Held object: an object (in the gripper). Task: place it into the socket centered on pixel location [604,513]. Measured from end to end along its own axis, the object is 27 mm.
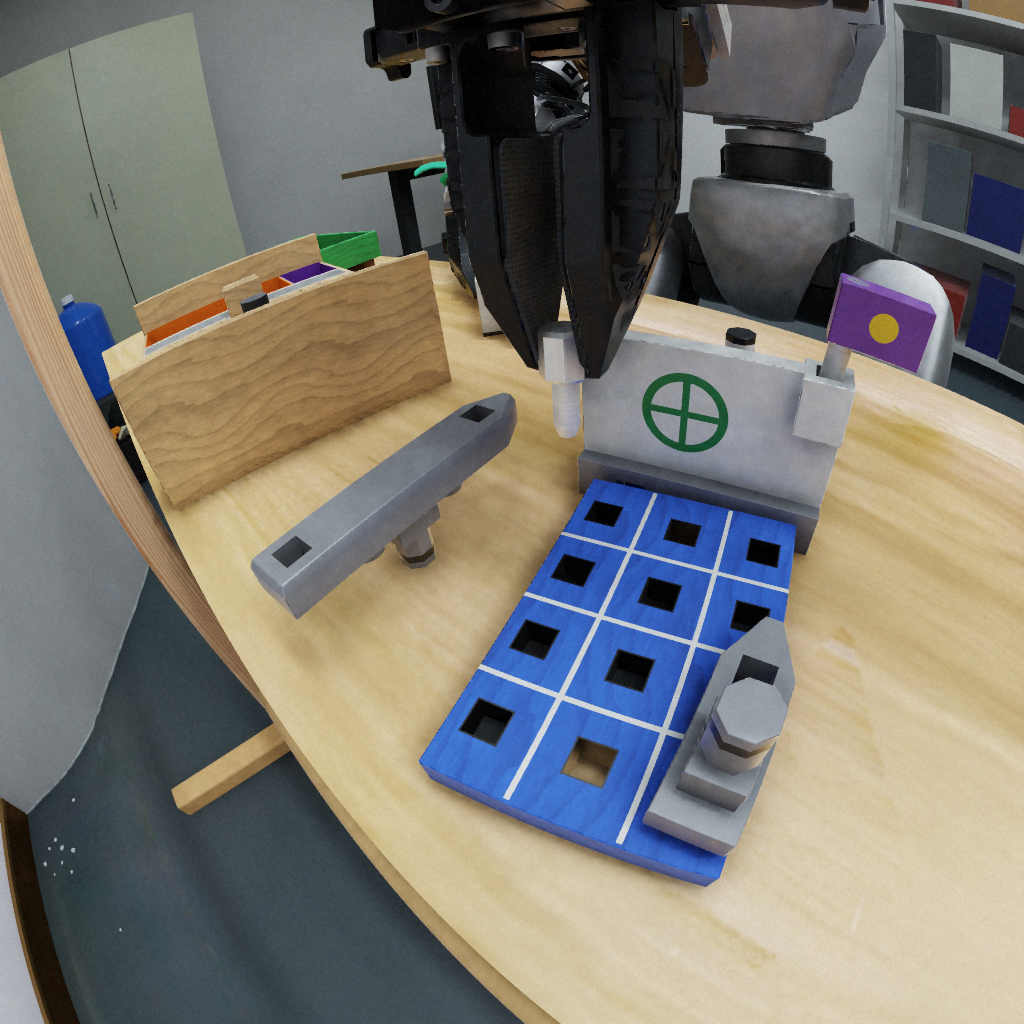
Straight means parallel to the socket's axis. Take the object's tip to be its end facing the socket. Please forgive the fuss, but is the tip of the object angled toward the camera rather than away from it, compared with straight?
Yes

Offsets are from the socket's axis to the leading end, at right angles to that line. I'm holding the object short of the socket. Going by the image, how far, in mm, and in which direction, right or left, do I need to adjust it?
8.8 mm, right

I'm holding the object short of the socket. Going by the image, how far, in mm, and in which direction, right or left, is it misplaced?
8.8 mm, left

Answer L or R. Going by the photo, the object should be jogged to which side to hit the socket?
R
